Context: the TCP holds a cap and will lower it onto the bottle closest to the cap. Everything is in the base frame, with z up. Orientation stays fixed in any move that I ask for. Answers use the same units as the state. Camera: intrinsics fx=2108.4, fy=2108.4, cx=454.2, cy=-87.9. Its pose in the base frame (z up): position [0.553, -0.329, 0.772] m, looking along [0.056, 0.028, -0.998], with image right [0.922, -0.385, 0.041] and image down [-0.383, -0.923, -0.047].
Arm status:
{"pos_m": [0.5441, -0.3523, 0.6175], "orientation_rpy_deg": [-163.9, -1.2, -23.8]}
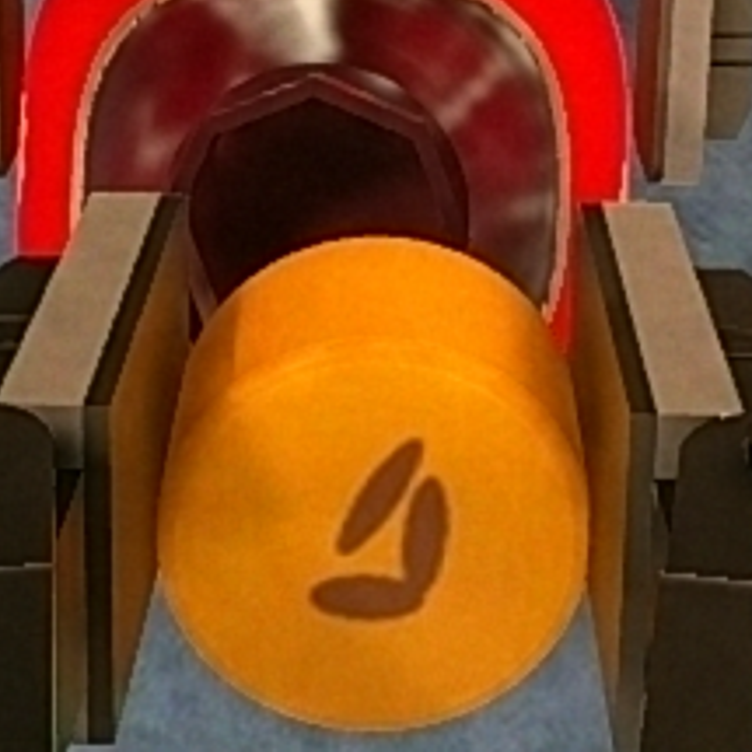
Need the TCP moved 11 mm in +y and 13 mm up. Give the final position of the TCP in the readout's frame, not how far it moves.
[0.5441, -0.3413, 0.6305]
